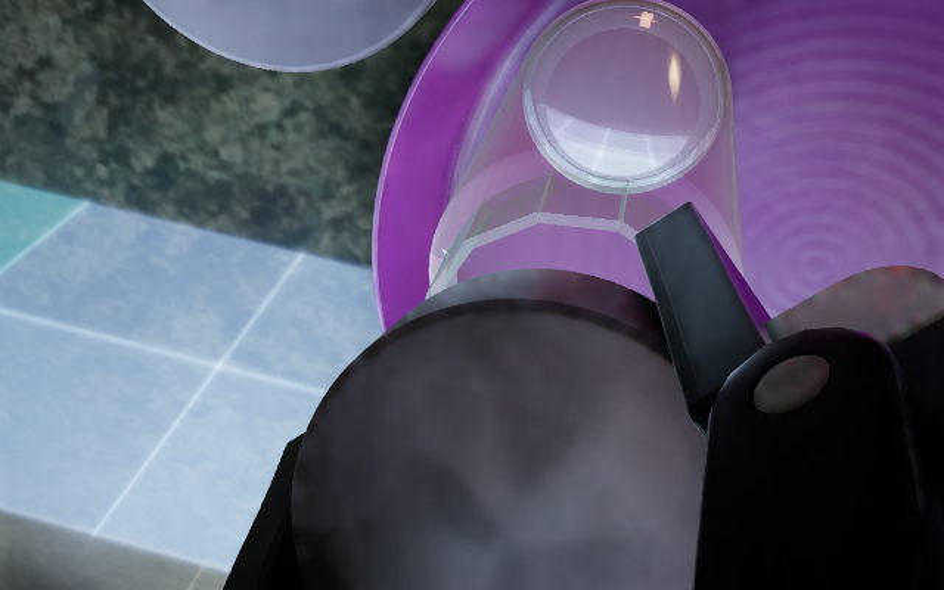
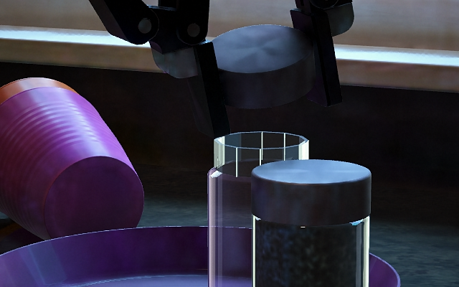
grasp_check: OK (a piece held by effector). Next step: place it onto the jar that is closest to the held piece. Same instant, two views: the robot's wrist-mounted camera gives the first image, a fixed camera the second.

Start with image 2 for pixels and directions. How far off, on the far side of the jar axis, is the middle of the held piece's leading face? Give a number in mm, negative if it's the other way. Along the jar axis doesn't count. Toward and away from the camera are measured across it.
0.2
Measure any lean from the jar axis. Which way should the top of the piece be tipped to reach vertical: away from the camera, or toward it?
away
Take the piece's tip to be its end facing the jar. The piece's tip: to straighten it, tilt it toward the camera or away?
Toward, by 19°.
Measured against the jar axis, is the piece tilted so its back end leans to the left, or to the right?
left
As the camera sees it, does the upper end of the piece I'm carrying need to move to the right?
Yes
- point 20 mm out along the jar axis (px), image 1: (543, 454)
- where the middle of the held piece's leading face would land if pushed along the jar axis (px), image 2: (261, 139)
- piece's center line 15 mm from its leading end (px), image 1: (519, 540)
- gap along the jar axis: 22.8 mm
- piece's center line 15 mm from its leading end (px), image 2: (257, 48)
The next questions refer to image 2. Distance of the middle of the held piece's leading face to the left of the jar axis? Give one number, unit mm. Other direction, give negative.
0.1
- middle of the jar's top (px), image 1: (567, 346)
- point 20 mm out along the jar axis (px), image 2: (261, 89)
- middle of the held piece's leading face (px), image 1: (541, 473)
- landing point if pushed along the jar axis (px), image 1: (568, 347)
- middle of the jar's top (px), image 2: (261, 140)
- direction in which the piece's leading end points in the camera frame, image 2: [0.10, 0.87, 0.49]
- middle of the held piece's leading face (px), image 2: (261, 82)
